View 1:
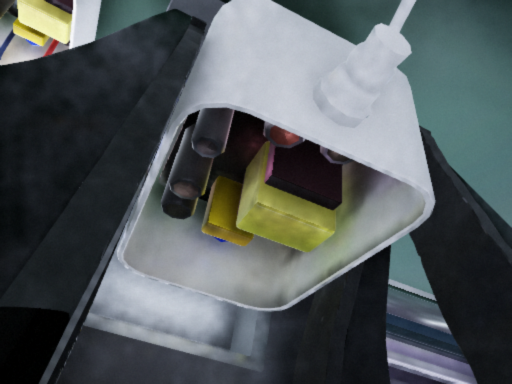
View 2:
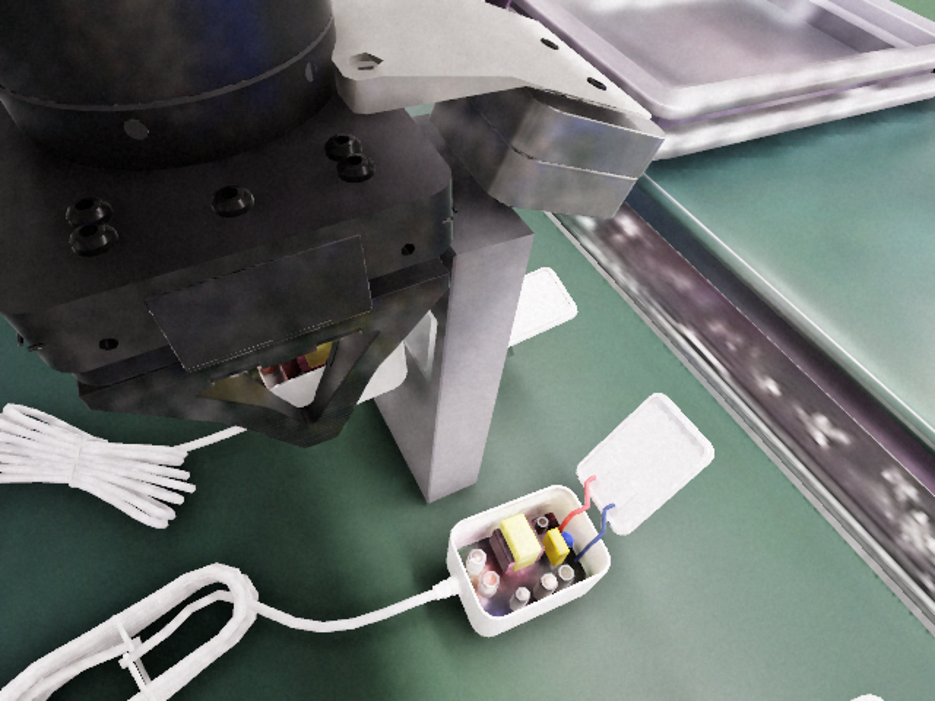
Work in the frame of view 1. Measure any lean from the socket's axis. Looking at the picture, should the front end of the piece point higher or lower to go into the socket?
higher
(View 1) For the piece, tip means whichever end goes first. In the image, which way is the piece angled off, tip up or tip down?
Tip down
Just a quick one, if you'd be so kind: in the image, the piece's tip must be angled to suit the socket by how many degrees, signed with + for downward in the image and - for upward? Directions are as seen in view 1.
-7°
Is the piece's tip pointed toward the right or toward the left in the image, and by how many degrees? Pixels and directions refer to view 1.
Toward the left, 3°
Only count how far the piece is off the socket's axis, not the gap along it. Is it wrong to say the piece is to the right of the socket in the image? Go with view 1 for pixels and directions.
No
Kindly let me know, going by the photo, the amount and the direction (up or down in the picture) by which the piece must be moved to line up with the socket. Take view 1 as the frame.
Down, 6 mm
